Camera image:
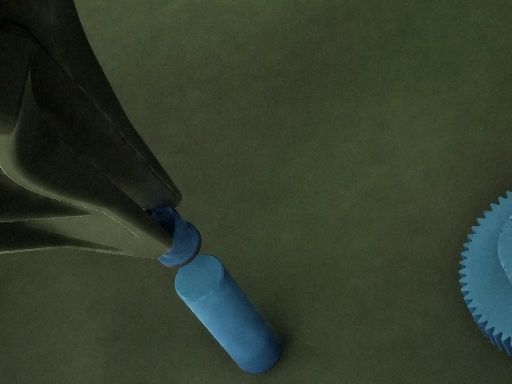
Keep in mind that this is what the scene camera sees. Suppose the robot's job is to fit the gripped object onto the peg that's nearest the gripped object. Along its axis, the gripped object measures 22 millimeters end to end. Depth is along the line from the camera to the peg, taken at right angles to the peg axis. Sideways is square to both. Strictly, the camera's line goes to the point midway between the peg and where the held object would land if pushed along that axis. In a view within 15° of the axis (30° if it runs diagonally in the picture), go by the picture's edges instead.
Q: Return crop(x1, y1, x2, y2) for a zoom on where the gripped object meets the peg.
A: crop(140, 170, 280, 310)
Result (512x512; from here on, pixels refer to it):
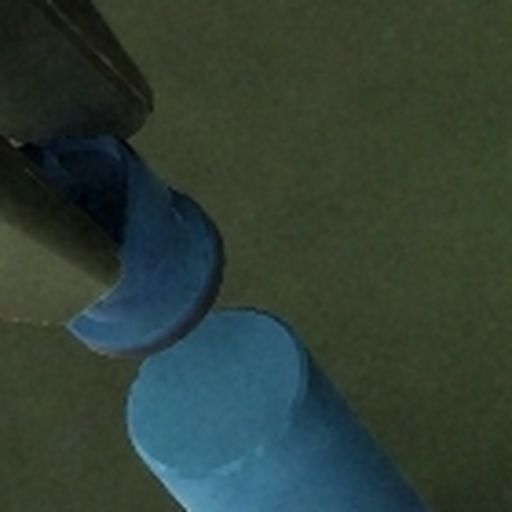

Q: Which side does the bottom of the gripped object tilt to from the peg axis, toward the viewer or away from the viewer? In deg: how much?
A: 6° away

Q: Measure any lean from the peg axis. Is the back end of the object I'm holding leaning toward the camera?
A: Yes.

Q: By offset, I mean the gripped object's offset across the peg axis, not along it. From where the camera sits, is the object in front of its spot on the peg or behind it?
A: behind

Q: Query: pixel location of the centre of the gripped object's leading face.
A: (145, 278)

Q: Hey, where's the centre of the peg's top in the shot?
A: (214, 389)

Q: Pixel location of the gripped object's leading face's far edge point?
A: (99, 222)

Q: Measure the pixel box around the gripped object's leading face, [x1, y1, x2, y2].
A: [64, 197, 228, 360]

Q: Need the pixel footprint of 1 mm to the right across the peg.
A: 12.4

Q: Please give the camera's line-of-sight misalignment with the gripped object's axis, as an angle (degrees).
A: 35

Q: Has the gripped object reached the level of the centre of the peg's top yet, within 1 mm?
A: No

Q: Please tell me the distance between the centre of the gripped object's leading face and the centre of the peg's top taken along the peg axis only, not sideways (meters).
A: 0.0089

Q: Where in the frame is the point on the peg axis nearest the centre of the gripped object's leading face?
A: (169, 333)

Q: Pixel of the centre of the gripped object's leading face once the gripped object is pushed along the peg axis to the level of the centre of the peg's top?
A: (191, 334)
